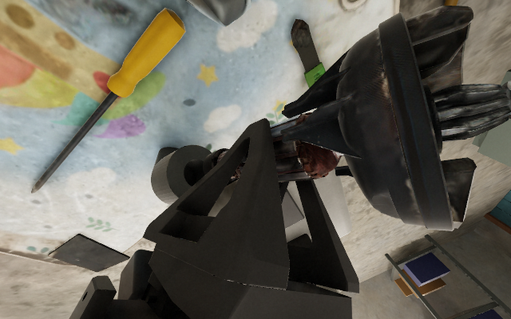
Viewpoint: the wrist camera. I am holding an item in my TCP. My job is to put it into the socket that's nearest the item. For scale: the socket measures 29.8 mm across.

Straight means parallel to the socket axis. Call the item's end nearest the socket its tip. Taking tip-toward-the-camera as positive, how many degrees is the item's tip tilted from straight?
-3.5 degrees

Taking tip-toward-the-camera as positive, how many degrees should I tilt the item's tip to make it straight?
3.5 degrees

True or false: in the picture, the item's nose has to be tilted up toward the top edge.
False
